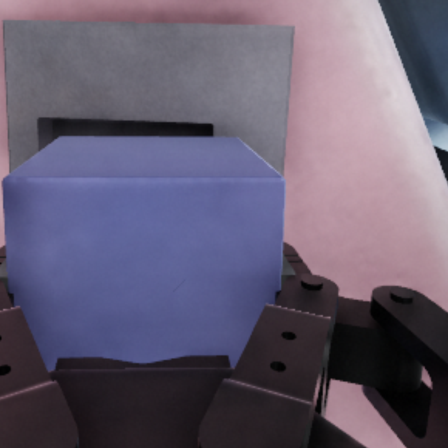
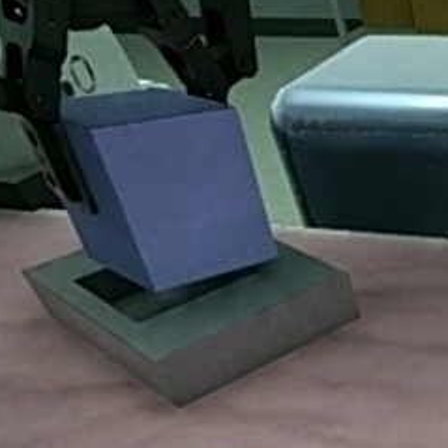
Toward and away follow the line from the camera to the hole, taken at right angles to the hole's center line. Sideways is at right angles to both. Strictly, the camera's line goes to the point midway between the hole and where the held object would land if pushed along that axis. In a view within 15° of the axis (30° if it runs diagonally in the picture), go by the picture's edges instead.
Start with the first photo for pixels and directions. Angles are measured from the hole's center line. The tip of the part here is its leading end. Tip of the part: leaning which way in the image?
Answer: Left
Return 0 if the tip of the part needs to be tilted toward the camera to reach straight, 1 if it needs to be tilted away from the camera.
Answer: 0
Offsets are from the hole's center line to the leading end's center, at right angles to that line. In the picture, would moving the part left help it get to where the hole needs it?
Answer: Yes
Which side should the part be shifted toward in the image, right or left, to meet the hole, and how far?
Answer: Left, 11.7 mm
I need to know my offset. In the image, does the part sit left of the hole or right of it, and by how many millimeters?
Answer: Right of it, 11.7 mm
